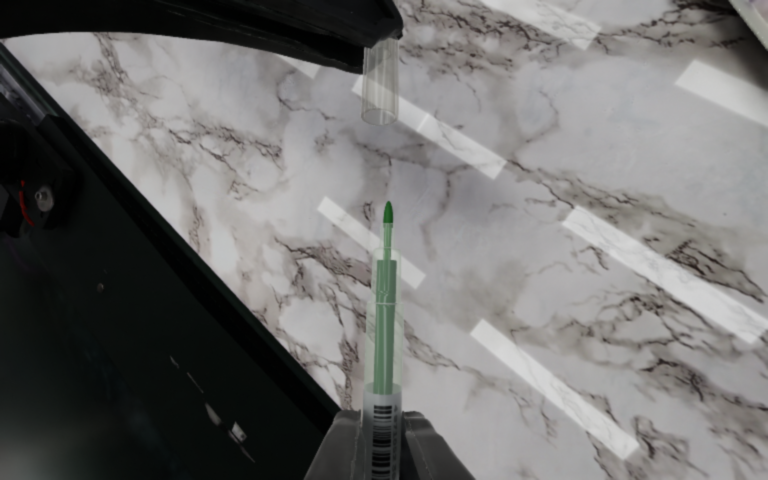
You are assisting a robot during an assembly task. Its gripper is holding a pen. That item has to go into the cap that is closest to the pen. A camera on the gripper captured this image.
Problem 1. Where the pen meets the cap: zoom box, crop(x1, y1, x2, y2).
crop(240, 80, 510, 350)
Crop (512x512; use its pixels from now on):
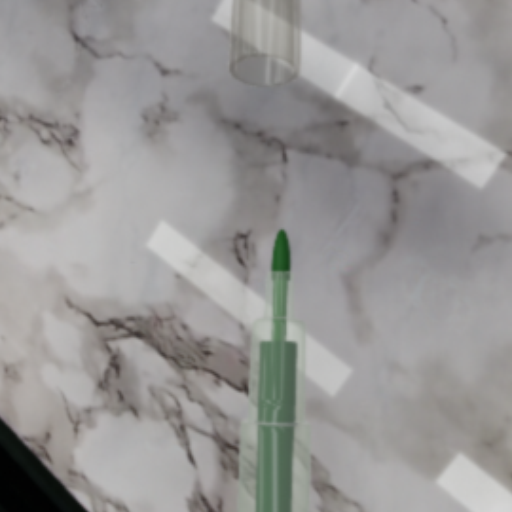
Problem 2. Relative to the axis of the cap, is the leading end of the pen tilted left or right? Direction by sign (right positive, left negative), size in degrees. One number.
0
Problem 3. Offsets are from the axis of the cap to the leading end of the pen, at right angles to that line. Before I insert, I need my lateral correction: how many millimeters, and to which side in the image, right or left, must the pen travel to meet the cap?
3 mm, left
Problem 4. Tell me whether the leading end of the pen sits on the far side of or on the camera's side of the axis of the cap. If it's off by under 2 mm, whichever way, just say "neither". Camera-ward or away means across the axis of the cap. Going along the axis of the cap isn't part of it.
neither
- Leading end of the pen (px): x=282, y=229
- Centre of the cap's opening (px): x=264, y=71
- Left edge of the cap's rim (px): x=235, y=70
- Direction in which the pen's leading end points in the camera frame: [0.03, -0.99, 0.10]
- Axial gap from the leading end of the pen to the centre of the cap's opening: 23 mm
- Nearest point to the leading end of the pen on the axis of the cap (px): x=260, y=228
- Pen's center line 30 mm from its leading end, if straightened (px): x=277, y=444
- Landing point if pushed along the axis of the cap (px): x=286, y=72
